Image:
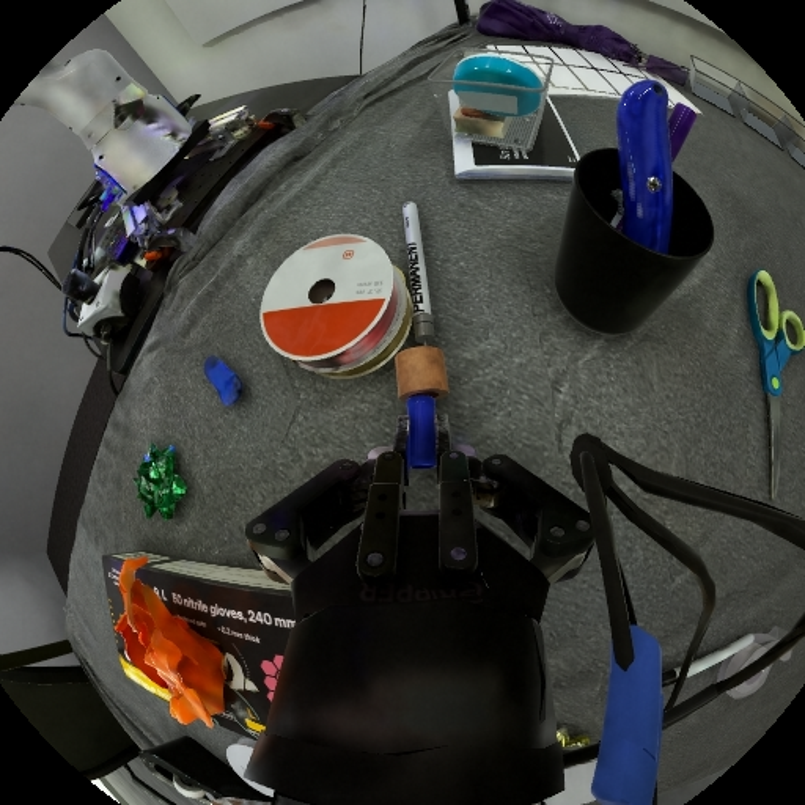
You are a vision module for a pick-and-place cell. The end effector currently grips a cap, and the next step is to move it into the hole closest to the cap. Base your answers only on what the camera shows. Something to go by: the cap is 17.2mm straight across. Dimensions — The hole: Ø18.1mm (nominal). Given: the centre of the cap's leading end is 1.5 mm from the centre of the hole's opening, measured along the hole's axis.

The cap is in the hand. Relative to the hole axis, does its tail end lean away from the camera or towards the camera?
towards

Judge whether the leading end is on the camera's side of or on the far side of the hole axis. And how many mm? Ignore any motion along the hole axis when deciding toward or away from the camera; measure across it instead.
Hard to tell from this view: somewhere between 0.0 mm and 15.0 mm to the far side. I'd look again from closer, or from another side.

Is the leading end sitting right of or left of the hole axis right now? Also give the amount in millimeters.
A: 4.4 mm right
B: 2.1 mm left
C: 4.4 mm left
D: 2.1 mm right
B

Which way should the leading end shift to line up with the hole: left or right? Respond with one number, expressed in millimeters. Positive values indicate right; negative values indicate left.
2.1
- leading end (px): [420, 399]
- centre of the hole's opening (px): [423, 396]
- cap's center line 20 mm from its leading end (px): [422, 432]
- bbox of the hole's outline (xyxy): [408, 391, 439, 400]
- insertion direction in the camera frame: [-0.09, -0.96, 0.25]
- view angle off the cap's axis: 70°
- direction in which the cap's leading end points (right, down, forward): [-0.02, -0.94, 0.33]
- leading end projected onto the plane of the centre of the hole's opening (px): [420, 397]
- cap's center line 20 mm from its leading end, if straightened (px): [424, 432]
